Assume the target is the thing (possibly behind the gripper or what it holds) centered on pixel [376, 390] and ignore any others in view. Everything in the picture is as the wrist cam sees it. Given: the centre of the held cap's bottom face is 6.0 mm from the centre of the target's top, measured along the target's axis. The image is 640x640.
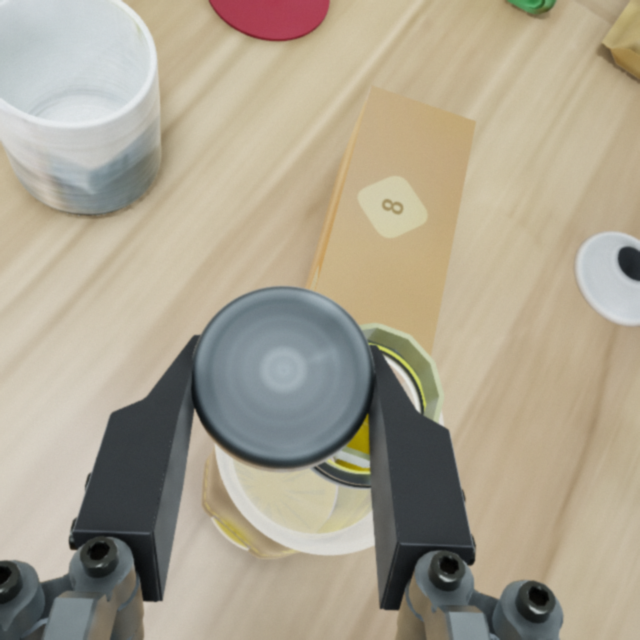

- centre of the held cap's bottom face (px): (282, 382)
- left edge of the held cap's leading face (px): (193, 380)
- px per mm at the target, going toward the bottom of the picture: 4.0
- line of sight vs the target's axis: 21 deg
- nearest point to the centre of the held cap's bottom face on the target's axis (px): (383, 384)
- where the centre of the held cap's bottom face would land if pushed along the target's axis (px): (279, 388)
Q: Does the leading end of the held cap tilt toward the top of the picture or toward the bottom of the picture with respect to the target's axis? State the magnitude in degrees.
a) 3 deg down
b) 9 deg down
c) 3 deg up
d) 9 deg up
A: c
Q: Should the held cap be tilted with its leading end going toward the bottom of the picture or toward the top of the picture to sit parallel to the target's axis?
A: down
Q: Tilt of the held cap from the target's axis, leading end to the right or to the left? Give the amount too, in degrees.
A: right, 8 deg
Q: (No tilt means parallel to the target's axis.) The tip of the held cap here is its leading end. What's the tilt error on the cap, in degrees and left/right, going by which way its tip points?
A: 8° right
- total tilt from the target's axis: 8 deg
